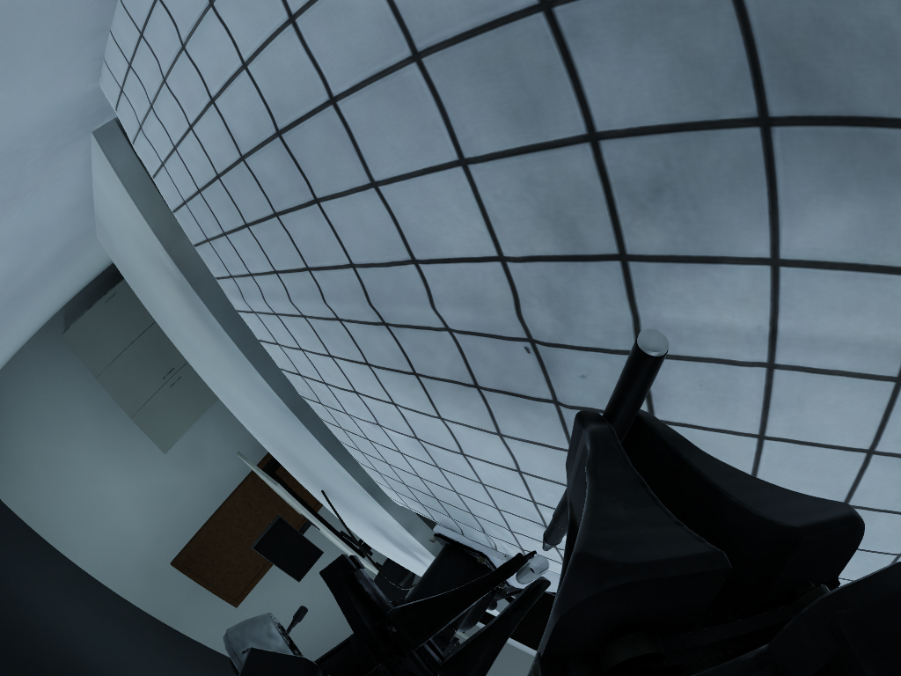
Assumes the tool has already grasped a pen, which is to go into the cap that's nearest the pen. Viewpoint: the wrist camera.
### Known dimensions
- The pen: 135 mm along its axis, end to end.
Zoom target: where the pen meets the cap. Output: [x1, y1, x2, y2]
[490, 500, 590, 600]
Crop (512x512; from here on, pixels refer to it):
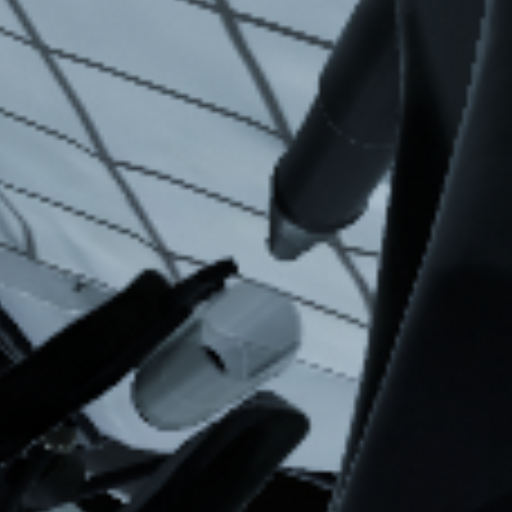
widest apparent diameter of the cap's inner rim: 97 px
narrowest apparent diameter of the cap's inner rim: 94 px
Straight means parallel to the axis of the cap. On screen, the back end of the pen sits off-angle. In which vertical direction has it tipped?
Up
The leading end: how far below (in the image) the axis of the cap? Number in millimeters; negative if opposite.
-7.3
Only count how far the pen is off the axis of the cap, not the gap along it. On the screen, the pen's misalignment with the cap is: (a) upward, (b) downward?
(a) upward
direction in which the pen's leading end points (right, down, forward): [-0.01, 0.71, 0.70]
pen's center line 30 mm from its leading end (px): [357, 124]
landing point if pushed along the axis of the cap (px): [275, 254]
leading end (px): [285, 244]
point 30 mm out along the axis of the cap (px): [325, 271]
